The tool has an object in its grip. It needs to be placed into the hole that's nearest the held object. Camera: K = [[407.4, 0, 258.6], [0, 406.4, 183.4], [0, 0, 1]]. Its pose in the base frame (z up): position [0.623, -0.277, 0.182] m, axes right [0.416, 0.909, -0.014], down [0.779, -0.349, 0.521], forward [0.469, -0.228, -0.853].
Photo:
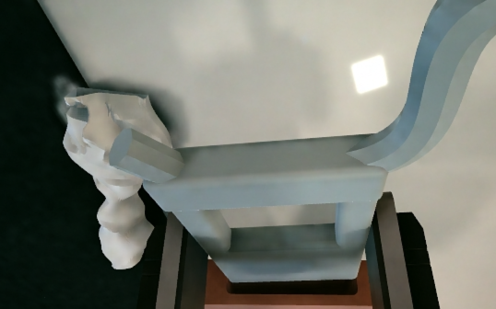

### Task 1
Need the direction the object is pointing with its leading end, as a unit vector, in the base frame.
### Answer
[0.83, -0.23, -0.52]
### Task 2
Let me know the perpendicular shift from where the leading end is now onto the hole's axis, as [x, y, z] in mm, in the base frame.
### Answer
[0.7, -0.3, 1.7]
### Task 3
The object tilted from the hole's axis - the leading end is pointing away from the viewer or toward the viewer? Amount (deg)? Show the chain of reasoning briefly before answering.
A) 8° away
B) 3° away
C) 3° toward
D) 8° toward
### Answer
Leading end at x=292, y=271
50 mm back along its center line: x=279, y=226
If it were straight, that would be at x=301, y=208
The difference has a component of 19.9 px toward the viewer
At about 3.0 px/mm, that's 19.9 / 3.0 = 6.6 mm
Its rear end leans asin(6.6 / 50) = 8° that way, so its leading end points away from the viewer
=> A
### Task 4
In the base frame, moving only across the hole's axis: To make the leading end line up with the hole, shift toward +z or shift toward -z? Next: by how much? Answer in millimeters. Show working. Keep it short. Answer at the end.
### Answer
Move to the right ≈ 0.3 mm, along [0.47, 0.87, 0.16]
Move away from the viewer ≈ -1.8 mm, along [-0.30, 0.33, -0.89]
z: 0.3 × 0.16 + -1.8 × -0.89 = 1.6 mm
=> +z, 1.6 mm
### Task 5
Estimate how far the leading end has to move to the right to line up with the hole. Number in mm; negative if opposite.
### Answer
0.3
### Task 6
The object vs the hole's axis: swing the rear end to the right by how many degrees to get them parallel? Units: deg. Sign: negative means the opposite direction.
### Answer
6
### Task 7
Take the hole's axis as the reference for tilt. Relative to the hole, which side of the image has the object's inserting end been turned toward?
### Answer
Right
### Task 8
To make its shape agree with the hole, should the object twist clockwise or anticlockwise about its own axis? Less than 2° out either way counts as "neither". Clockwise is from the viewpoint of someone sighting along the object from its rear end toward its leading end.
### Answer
neither
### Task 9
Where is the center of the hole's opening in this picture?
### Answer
x=291, y=281
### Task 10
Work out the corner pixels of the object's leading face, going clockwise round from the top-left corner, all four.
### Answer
x=230, y=264, x=355, y=259, x=357, y=279, x=230, y=283
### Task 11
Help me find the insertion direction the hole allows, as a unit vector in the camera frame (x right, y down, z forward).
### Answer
[0.01, 0.55, 0.83]
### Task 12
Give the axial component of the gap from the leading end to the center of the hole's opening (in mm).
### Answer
5.6 mm
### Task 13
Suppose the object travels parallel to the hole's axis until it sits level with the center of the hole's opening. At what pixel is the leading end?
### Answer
x=291, y=277
